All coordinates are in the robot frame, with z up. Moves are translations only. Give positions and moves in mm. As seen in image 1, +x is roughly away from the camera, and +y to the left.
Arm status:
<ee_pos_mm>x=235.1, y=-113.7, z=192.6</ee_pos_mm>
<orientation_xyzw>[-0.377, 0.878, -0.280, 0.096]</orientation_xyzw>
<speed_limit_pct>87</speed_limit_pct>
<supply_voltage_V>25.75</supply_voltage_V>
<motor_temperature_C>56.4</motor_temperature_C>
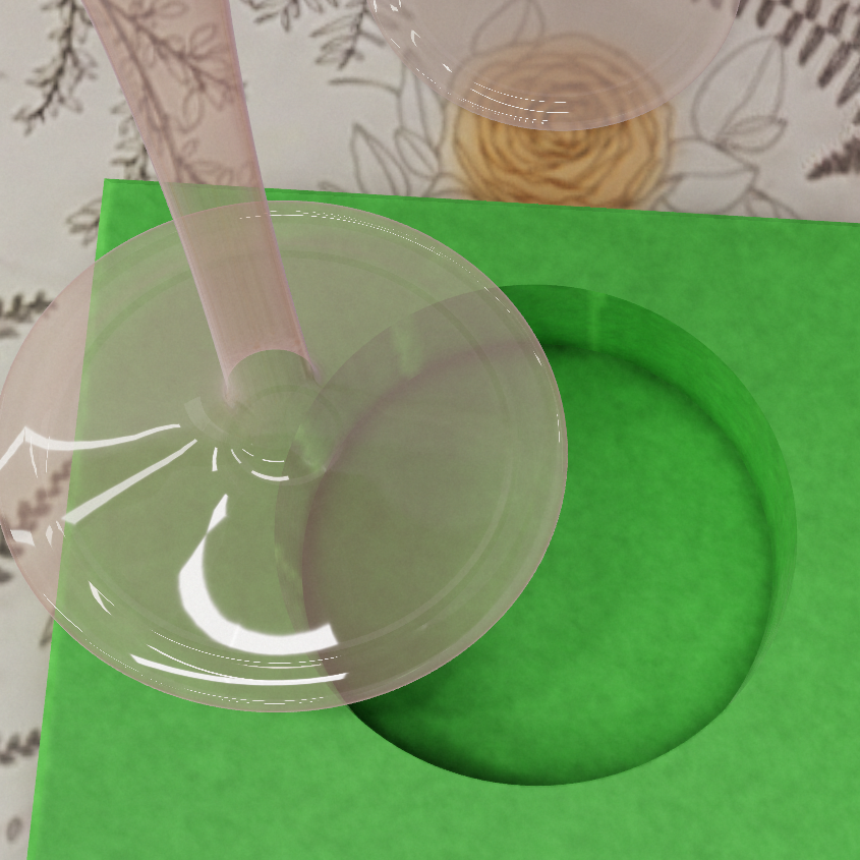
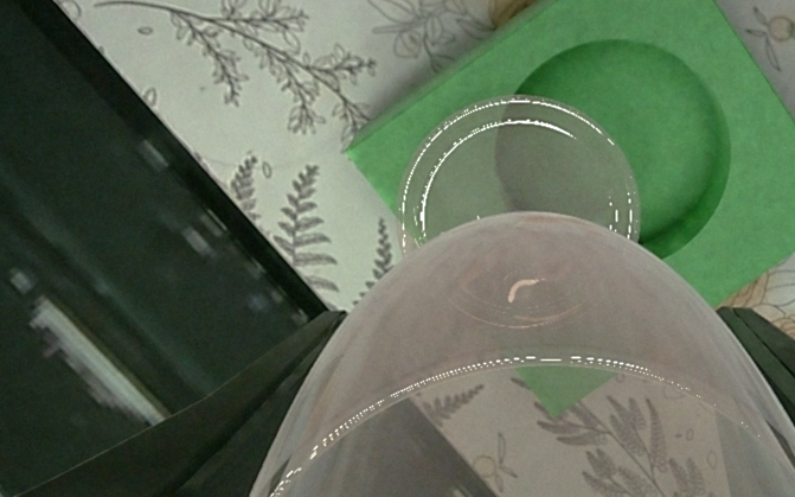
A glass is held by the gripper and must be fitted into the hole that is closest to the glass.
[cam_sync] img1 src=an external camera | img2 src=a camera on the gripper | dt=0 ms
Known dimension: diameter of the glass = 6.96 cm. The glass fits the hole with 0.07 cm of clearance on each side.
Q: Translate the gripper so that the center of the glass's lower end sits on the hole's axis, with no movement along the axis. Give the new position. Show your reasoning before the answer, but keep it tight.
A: Now at x=235.1, y=-113.7, z=192.6
Move by x=-10.4, y=-30.1, z=0.0
x: 235.1 - 10.4 = 224.7
y: -113.7 - 30.1 = -143.8
z: 192.6 + 0.0 = 192.6
Answer: x=224.7, y=-143.8, z=192.6

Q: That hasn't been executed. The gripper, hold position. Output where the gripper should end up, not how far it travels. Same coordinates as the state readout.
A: x=235.1, y=-113.7, z=192.6
